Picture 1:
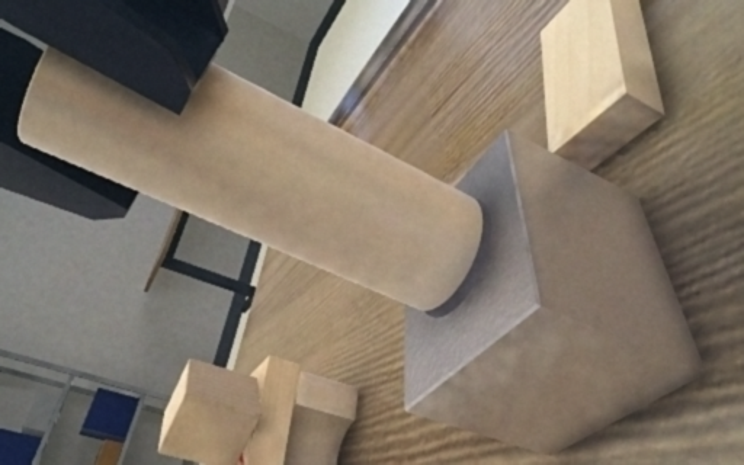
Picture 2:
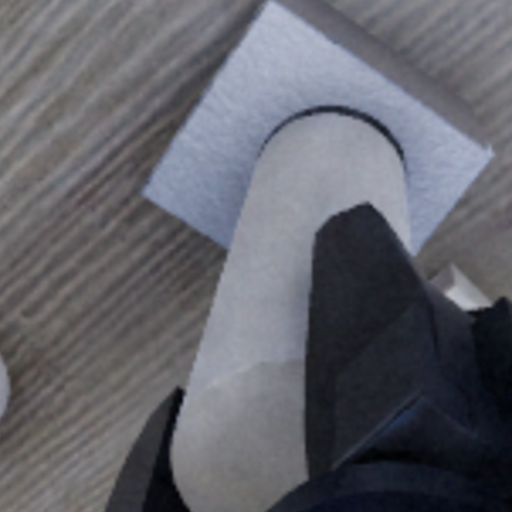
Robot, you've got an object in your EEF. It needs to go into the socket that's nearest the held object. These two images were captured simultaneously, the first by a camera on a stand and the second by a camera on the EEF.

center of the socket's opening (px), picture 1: (452, 257)
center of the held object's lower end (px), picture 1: (443, 252)
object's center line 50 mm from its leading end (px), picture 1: (252, 162)
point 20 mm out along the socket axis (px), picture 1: (381, 227)
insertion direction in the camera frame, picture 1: [0.88, 0.36, 0.32]
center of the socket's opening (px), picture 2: (331, 180)
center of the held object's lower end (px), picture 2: (329, 186)
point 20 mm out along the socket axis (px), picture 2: (329, 215)
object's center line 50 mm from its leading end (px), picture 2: (315, 307)
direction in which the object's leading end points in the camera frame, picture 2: [0.09, -0.48, 0.87]
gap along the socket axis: 3.1 mm
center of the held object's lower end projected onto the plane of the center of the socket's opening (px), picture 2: (329, 181)
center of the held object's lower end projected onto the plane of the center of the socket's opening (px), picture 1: (453, 256)
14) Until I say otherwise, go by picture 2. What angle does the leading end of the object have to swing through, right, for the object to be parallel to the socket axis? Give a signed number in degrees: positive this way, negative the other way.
-1
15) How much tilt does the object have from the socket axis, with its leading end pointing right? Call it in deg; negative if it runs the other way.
+1
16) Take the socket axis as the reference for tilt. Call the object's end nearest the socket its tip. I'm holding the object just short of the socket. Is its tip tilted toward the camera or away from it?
Toward the camera.
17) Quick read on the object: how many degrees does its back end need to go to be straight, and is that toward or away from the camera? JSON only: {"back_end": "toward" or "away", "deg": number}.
{"back_end": "toward", "deg": 3}
